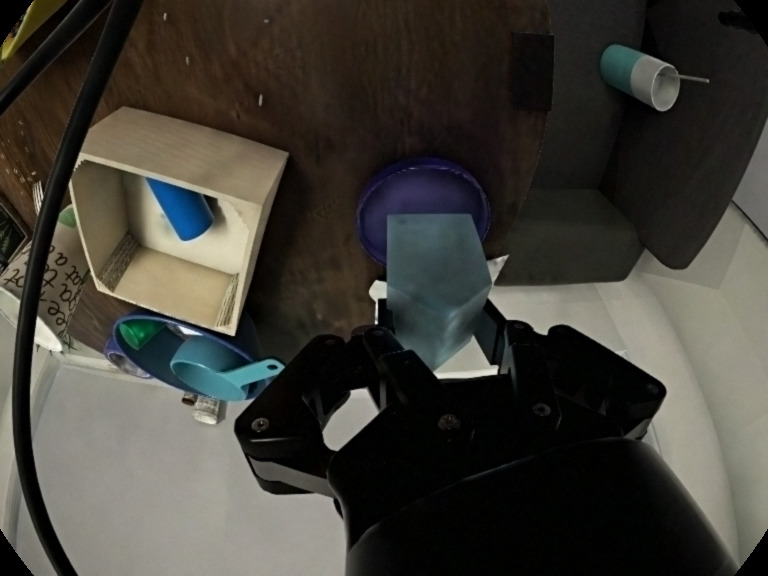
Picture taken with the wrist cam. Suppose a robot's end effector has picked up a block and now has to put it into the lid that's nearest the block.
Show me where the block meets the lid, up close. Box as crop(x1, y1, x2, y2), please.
crop(230, 100, 560, 430)
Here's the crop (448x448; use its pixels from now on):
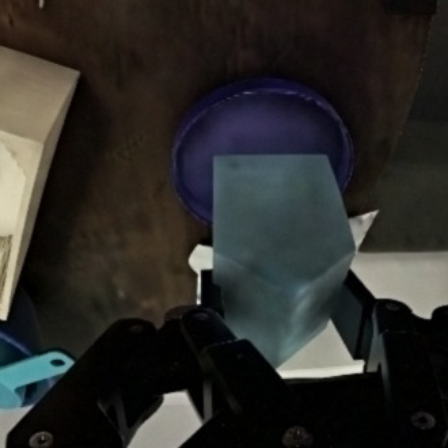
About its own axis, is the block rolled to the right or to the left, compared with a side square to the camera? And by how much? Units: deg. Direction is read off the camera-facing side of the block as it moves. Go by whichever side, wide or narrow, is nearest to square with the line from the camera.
right, 13 deg
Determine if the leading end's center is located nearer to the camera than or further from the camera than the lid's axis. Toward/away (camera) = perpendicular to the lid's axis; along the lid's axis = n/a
nearer
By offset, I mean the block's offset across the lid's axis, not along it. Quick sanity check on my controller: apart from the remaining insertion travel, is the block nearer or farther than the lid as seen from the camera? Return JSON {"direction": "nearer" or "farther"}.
{"direction": "nearer"}
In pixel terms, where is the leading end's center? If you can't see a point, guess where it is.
(266, 197)
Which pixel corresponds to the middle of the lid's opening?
(264, 172)
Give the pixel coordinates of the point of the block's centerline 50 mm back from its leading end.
(281, 286)
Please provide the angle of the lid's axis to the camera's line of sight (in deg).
39 deg
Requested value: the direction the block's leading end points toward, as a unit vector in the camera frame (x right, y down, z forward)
[-0.03, -0.76, 0.65]
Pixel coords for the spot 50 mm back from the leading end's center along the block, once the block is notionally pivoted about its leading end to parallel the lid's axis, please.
(281, 286)
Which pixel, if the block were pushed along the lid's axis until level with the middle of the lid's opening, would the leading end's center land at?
(260, 165)
